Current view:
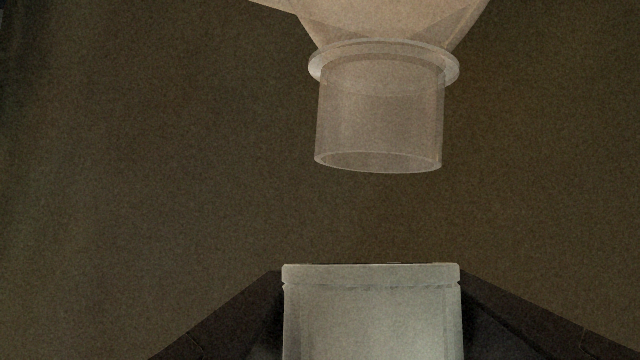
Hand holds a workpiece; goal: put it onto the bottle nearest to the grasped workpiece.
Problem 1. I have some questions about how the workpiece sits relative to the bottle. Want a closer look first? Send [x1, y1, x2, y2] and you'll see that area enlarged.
[210, 50, 520, 360]
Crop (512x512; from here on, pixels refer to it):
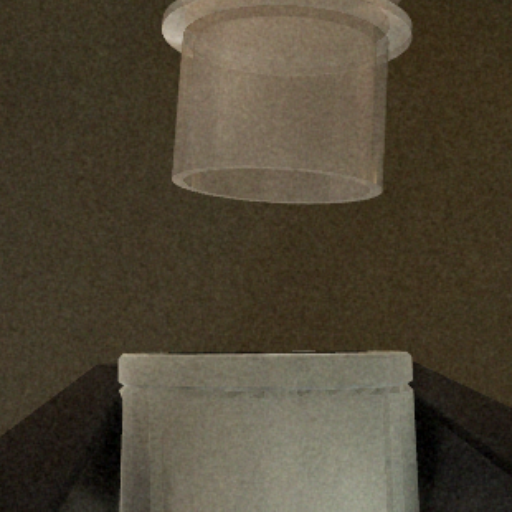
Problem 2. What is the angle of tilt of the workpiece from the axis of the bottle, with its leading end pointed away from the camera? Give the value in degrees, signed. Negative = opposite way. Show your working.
If it were straight, the workpiece would be seen about 91° from end-on
It's seen about 91° from end-on
Its tail end leans 91 - 91 = 0°
Answer: 0
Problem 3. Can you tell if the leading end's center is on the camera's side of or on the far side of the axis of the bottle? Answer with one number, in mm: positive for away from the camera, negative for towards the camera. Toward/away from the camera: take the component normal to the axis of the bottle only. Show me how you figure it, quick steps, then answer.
Leading end at (262, 352), bottle at (275, 187)
Gap along the axis ≈ 19.4 mm
Pushed straight on, it lands at (273, 182)
Its miss has a component of 4.4 px towards the camera
Scale that way ≈ 1.52 px/mm
Offset = 4.4 / 1.52 = 2.9 mm
Answer: -2.9
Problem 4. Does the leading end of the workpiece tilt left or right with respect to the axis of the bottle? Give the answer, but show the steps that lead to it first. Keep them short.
Leading end at (262, 352)
10 mm back along its center line: (264, 443)
If it were straight, that would be at (256, 443)
The difference has a component of 7.9 px right
At about 9.07 px/mm, that's 7.9 / 9.07 = 0.9 mm
Its tail end leans asin(0.9 / 10) = 5° that way, so its leading end points left
Answer: Left
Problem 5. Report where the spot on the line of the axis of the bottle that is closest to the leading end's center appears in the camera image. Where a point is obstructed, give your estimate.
(265, 352)
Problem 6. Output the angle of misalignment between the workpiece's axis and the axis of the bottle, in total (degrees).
5
